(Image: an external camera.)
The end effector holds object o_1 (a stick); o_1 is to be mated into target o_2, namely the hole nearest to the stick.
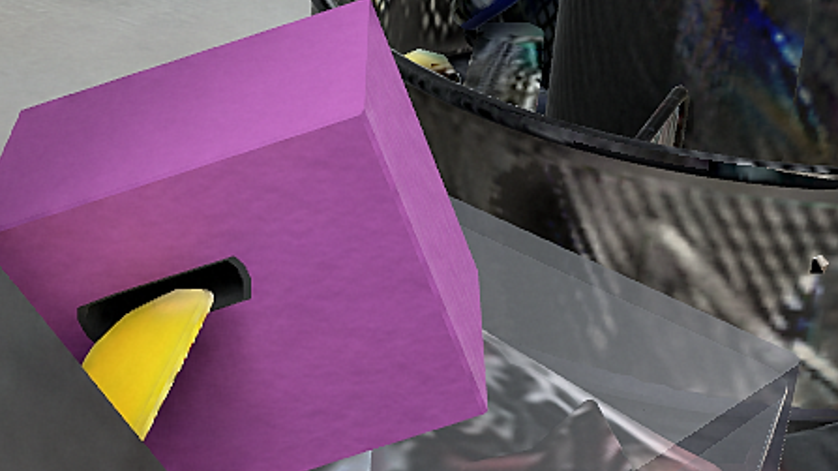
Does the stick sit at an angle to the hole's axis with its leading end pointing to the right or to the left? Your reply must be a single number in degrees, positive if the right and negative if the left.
10
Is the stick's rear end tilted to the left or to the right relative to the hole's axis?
left
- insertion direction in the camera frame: [-0.12, -0.44, 0.89]
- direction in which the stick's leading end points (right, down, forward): [0.07, -0.50, 0.86]
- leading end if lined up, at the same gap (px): (165, 300)
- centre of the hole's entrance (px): (165, 301)
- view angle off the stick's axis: 37 degrees
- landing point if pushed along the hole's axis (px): (169, 297)
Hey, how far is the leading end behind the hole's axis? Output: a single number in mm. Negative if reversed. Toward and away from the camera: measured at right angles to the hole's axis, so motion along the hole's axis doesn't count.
-1
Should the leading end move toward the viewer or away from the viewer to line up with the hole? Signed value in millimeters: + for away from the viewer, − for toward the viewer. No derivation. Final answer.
1
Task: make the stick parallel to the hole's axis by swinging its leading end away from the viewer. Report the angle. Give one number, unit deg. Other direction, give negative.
7
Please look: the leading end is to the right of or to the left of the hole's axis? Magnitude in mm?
0 mm
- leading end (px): (170, 296)
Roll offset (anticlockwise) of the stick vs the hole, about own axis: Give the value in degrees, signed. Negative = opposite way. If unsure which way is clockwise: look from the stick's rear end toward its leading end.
8
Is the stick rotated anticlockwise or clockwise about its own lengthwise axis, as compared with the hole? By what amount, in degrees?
anticlockwise, 8 degrees
